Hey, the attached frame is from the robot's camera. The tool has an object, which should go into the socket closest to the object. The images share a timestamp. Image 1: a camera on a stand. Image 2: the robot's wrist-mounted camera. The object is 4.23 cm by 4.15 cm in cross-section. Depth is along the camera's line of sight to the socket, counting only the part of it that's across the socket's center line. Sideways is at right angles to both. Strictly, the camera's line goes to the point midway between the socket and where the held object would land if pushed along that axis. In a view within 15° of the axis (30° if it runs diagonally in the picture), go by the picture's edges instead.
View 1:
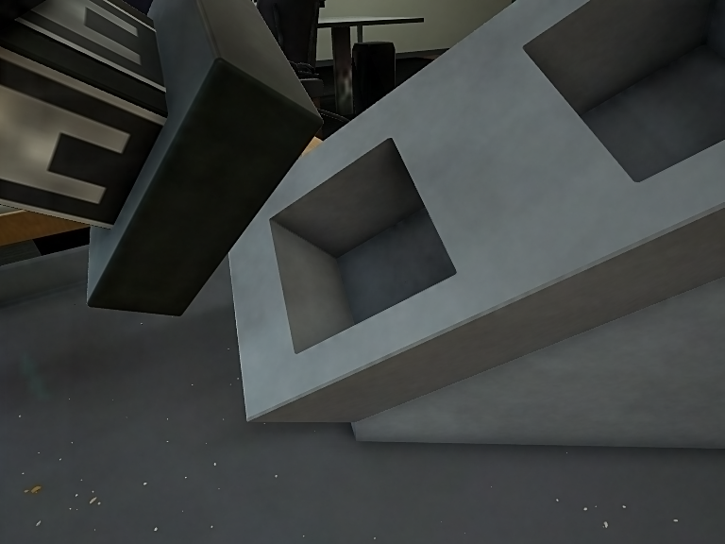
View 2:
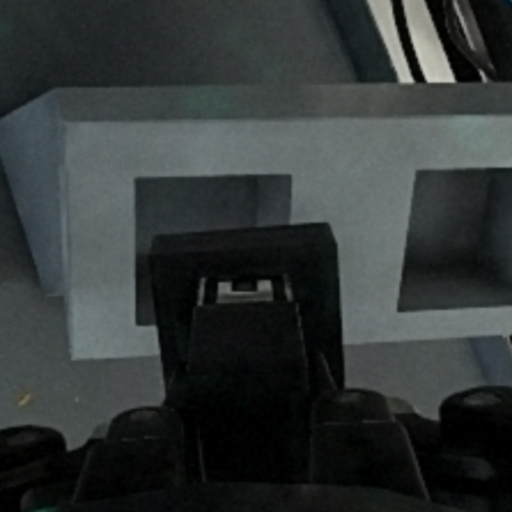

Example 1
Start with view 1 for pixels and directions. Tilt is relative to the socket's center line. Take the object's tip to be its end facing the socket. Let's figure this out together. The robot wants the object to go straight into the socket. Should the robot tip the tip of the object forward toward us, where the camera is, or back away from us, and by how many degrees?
Back away from us, 7.0 degrees.
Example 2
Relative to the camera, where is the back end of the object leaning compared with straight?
Away from the camera
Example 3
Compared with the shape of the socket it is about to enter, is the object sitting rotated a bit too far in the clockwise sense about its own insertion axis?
No
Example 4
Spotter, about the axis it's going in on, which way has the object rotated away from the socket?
Counterclockwise
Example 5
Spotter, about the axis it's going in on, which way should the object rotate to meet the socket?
Clockwise
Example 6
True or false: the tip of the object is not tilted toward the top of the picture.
False
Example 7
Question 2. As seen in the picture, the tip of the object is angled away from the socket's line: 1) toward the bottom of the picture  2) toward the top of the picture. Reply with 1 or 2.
2
